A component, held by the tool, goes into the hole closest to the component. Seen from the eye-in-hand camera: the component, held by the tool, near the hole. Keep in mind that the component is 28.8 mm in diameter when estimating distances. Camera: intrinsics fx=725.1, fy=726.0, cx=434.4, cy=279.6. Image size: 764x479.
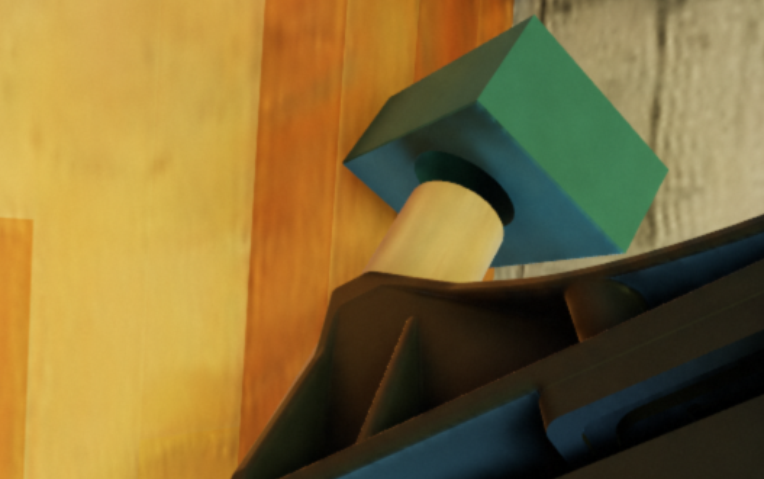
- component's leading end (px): (457, 217)
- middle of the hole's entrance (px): (463, 191)
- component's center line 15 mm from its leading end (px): (434, 256)
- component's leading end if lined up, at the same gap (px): (446, 216)
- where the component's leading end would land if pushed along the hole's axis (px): (473, 190)
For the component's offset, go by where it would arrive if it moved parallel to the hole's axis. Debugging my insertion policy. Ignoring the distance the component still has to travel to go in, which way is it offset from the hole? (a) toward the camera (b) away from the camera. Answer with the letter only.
a
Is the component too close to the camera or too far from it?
Too close
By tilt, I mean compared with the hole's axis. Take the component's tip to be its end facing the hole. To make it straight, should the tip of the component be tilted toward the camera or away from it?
The tip should be tilted 9.9° toward the camera.
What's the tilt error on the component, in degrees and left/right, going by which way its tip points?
2.2° left
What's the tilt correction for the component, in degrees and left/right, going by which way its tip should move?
2.2° right
